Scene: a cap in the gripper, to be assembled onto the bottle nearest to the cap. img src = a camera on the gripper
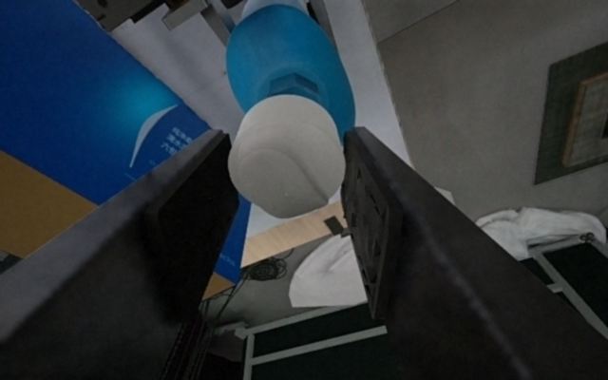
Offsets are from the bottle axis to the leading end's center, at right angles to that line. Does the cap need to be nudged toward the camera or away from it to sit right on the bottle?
Away from it
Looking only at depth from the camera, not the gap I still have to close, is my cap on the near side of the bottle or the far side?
It's on the near side.
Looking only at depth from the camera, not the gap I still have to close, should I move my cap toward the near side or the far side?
Toward the far side.
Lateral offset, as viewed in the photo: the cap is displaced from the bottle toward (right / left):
Left
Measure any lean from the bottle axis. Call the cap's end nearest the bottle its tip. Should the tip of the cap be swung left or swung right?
It should be swung left.
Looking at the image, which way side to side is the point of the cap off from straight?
Right
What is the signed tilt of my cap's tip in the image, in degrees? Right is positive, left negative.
2°
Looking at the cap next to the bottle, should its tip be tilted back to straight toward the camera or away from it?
Its tip should be tilted back away from the camera.
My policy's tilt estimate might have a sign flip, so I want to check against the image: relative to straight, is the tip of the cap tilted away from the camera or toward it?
The tip is tilted toward the camera.
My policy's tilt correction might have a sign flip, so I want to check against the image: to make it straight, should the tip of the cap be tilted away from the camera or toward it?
The tip should be tilted away from the camera.
